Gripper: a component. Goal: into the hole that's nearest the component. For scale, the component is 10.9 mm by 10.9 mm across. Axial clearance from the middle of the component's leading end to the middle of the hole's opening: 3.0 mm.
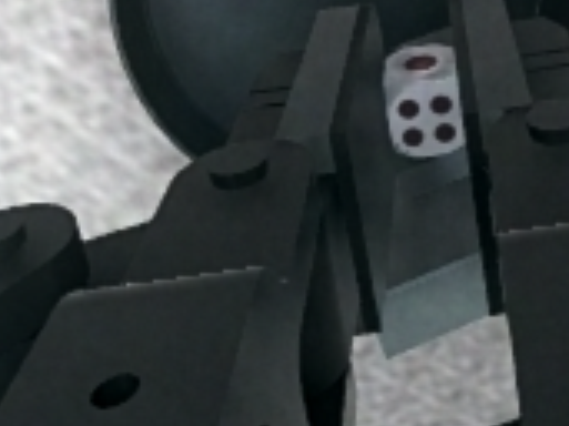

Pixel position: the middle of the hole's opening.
(438, 151)
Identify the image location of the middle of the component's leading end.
(431, 135)
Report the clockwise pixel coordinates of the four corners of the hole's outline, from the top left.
(383, 140), (468, 107), (496, 163), (405, 200)
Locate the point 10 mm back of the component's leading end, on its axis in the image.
(421, 69)
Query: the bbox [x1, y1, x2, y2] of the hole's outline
[383, 107, 496, 200]
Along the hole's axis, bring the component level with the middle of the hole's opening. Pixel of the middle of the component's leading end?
(436, 151)
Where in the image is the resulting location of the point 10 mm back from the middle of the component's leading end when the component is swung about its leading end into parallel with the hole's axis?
(413, 78)
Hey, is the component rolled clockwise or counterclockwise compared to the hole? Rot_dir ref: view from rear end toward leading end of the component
clockwise
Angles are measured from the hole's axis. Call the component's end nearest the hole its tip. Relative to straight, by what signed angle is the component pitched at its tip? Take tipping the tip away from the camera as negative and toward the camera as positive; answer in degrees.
+9°
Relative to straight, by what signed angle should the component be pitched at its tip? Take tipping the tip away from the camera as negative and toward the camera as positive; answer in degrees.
-9°
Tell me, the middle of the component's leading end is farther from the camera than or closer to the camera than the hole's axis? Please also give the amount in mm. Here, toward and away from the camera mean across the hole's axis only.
farther, 0.2 mm
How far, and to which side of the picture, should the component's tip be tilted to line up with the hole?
8° to the right
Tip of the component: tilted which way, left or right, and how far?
8° to the left
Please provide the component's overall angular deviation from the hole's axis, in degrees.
12 deg
